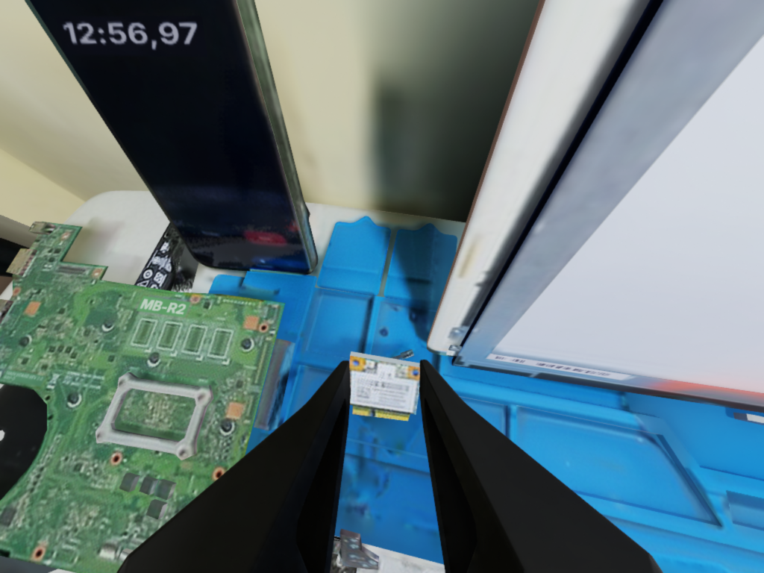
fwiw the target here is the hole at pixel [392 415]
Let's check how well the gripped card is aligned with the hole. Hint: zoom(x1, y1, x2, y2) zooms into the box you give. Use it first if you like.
zoom(220, 170, 620, 570)
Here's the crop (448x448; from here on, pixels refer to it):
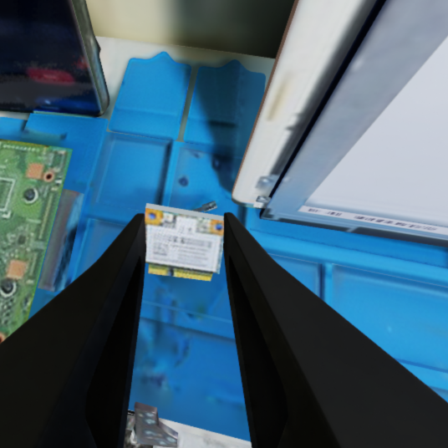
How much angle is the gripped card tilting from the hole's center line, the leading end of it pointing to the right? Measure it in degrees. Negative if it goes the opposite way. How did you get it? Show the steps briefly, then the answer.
Leading end at (182, 240)
10 mm back along its center line: (182, 258)
If it were straight, that would be at (180, 241)
The difference has a component of 1.5 px to the right
At about 2.73 px/mm, that's 1.5 / 2.73 = 0.5 mm
Its rear end leans asin(0.5 / 10) = 3° that way, so its leading end points to the left
=> -3
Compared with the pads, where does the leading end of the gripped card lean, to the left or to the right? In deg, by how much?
Unclear from this view: probably between 11 deg left and 17 deg right. A closer look or another angle would help.
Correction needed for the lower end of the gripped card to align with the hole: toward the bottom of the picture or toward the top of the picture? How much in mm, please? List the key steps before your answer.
Leading end at (182, 240), hole at (193, 275)
Gap along the axis ≈ 20.0 mm
Pushed straight in, it lands at (186, 239)
Its miss has a component of 35.4 px toward the top of the picture
Scale that way ≈ 2.4 px/mm
Offset = 35.4 / 2.4 = 14.8 mm
=> 14.8 mm down
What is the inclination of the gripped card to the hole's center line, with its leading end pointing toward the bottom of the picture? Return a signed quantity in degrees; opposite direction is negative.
-35
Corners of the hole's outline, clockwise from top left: (88, 217), (322, 263), (321, 344), (69, 286)
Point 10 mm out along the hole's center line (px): (192, 278)
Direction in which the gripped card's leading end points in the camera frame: [0.01, -0.27, 0.96]
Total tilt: 36 deg
